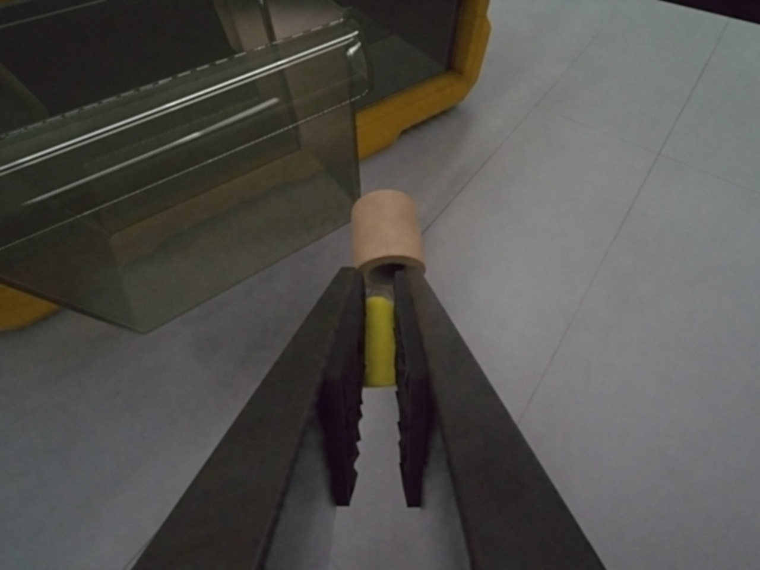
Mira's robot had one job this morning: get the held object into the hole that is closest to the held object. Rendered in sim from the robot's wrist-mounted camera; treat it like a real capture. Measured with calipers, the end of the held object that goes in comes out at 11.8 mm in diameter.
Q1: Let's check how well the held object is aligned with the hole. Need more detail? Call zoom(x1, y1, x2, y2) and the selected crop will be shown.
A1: zoom(270, 220, 480, 430)
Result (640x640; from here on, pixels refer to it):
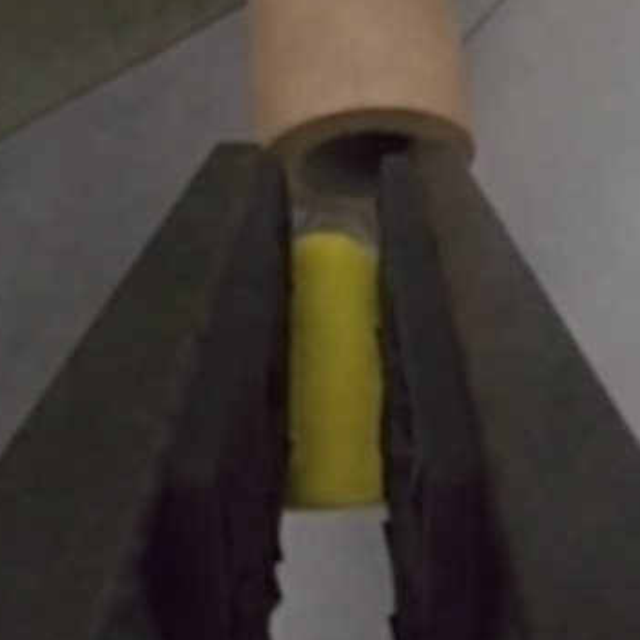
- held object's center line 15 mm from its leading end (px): (333, 398)
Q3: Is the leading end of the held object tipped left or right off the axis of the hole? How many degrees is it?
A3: 0 degrees
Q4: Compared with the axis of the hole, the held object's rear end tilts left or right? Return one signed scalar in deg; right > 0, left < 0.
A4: 0
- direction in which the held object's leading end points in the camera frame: [-0.08, -0.93, 0.35]
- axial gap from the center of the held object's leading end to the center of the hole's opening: 6.5 mm
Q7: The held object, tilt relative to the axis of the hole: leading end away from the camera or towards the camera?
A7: towards
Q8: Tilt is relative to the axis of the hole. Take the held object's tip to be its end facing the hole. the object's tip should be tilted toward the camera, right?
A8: no
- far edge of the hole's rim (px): (367, 196)
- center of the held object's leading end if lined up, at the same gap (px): (372, 227)
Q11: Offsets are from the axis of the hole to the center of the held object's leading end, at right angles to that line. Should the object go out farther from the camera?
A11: No
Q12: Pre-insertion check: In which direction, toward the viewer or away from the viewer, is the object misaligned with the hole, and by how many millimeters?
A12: Away from the viewer, 1.0 mm
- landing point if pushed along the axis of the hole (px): (316, 175)
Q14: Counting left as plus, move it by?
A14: -4.8 mm
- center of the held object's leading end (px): (321, 236)
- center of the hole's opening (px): (366, 166)
